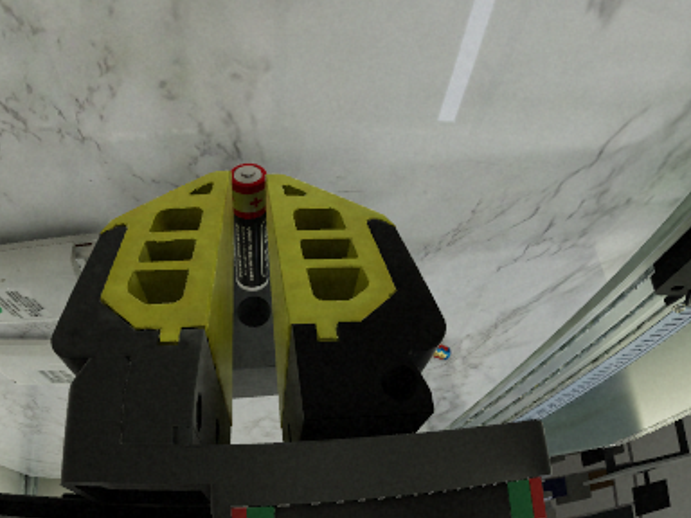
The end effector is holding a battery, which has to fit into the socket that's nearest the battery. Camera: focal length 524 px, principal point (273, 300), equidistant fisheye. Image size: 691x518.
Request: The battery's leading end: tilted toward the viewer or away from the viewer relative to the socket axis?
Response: Toward
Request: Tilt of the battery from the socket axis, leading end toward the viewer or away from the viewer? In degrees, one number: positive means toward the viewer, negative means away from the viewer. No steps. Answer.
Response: 10.1
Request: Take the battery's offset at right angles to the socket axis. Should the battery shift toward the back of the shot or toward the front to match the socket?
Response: Toward the front
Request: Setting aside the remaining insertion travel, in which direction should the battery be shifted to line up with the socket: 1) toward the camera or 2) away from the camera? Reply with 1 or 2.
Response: 1
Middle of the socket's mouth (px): (253, 311)
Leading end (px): (252, 280)
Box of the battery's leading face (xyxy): [236, 268, 268, 293]
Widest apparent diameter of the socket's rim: 34 px
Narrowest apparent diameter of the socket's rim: 31 px
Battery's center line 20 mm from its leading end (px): (250, 236)
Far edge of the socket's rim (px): (252, 296)
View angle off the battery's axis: 39.4°
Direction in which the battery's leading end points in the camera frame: [0.00, 0.60, 0.80]
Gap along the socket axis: 0.0188 m
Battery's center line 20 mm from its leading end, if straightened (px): (250, 246)
